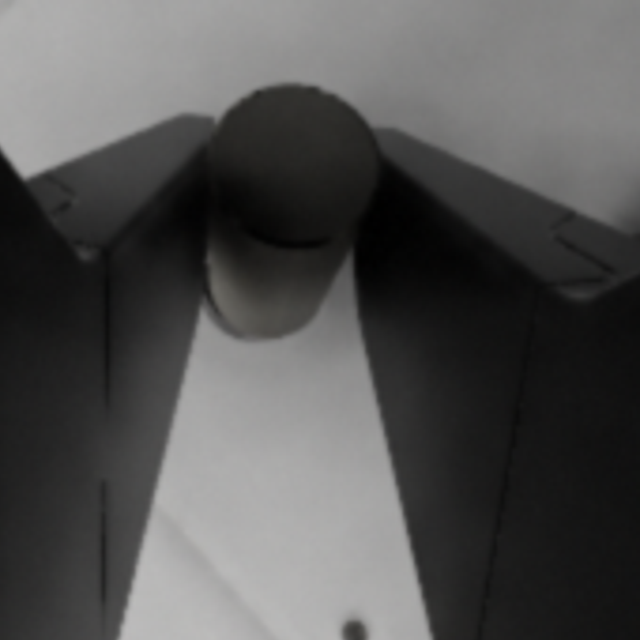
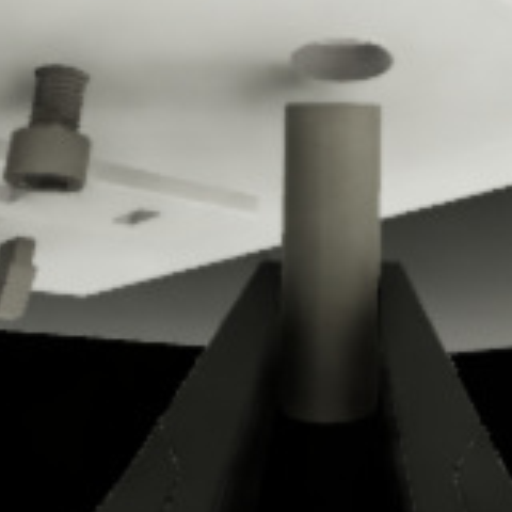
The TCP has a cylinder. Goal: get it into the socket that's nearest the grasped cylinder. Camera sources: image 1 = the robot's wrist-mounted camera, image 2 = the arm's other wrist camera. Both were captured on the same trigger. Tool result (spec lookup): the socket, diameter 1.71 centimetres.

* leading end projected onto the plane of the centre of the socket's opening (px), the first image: [266, 272]
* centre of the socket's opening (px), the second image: [341, 62]
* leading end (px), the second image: [333, 103]
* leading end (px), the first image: [267, 279]
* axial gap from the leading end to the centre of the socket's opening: 6.9 mm
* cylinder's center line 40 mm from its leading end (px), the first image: [287, 192]

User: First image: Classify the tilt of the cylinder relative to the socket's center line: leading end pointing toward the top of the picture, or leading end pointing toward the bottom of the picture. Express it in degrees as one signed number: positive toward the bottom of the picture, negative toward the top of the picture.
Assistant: 21

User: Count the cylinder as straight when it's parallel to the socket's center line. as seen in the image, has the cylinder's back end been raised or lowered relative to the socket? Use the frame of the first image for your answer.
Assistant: it's been raised.

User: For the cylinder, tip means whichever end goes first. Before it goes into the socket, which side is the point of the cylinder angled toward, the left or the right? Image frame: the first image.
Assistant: It's angled toward the left.

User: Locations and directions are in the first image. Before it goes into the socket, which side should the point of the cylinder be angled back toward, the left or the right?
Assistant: It should be angled back toward the right.

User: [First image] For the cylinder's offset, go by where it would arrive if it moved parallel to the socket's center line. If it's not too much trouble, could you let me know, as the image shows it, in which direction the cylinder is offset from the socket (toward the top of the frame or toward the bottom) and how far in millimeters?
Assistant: Toward the top of the frame, 1.5 mm
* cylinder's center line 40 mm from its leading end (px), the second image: [329, 349]
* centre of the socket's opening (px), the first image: [257, 282]
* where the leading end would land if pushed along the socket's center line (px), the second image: [333, 66]

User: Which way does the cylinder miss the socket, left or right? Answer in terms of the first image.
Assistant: right

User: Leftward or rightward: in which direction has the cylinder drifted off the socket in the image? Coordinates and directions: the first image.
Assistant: Rightward
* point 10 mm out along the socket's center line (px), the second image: [340, 117]
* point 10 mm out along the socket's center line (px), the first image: [257, 294]
